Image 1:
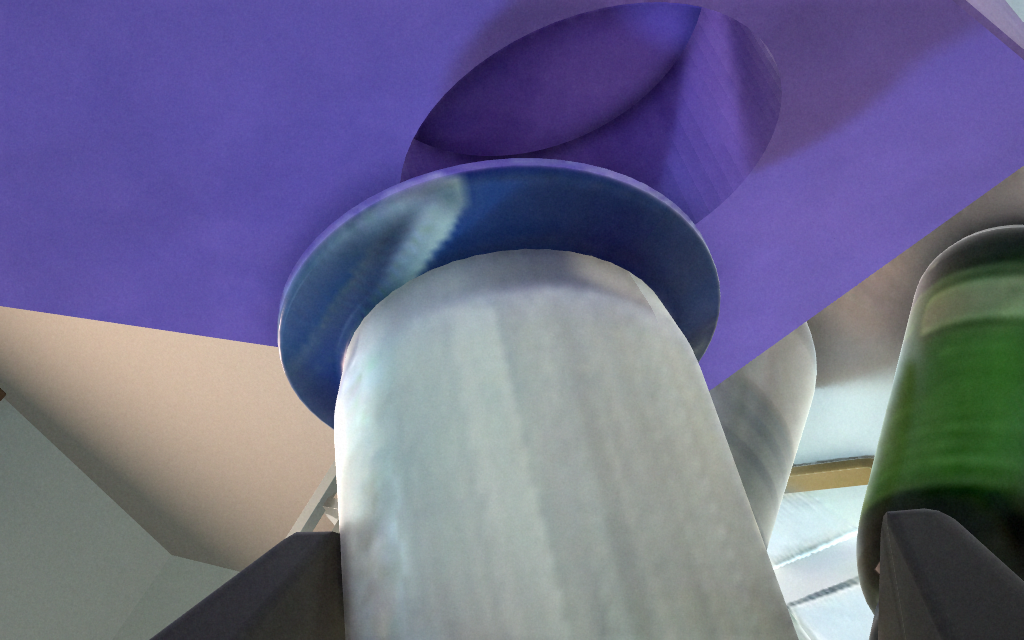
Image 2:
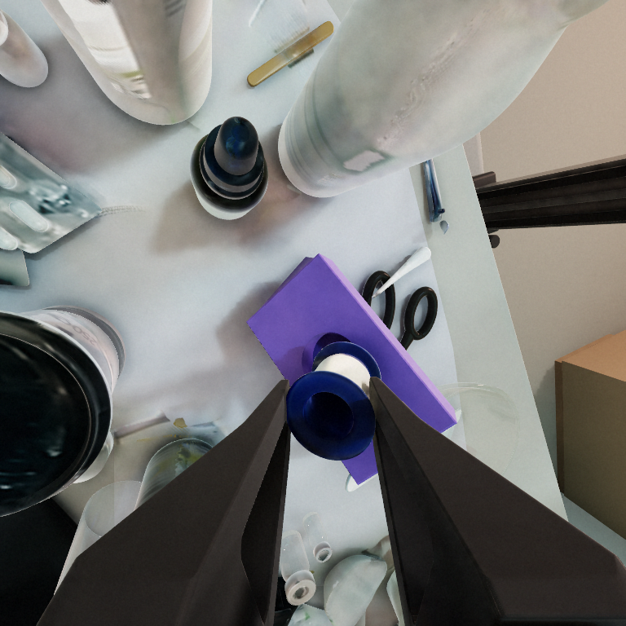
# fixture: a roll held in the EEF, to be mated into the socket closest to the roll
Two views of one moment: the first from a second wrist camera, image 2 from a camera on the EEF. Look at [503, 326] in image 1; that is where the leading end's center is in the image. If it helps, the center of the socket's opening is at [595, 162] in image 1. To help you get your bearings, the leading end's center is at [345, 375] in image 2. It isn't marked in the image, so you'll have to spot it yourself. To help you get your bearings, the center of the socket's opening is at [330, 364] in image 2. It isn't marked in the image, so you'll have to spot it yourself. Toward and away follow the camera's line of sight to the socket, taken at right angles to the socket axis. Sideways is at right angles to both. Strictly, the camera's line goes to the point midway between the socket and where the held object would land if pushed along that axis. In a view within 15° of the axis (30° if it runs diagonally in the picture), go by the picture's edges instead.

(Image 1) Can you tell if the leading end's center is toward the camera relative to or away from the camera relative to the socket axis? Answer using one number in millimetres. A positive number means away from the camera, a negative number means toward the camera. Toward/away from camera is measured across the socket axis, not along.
-3.5

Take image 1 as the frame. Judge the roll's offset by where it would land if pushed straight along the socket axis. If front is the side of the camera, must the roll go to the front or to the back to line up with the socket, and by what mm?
To the back, 3.5 mm.

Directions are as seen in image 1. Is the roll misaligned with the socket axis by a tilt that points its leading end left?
no

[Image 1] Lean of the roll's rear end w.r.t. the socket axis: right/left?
left

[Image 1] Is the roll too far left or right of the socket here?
left

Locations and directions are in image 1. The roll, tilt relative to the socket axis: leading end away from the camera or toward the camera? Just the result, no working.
away

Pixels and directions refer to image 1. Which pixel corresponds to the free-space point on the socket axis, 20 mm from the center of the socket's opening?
[693, 376]

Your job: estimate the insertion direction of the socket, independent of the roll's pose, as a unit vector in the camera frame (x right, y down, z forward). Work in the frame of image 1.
[-0.30, -0.81, 0.50]

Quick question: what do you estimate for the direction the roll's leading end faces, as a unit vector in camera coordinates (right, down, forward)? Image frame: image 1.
[-0.17, -0.75, 0.64]

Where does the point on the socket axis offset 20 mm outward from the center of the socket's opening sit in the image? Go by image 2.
[316, 371]

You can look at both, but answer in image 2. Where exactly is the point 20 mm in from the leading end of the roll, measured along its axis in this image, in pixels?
[336, 394]

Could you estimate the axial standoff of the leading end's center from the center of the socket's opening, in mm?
12.6 mm

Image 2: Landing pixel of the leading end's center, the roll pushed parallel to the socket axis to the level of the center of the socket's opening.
[352, 371]

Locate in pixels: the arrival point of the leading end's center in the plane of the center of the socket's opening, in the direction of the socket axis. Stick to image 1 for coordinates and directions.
[455, 191]
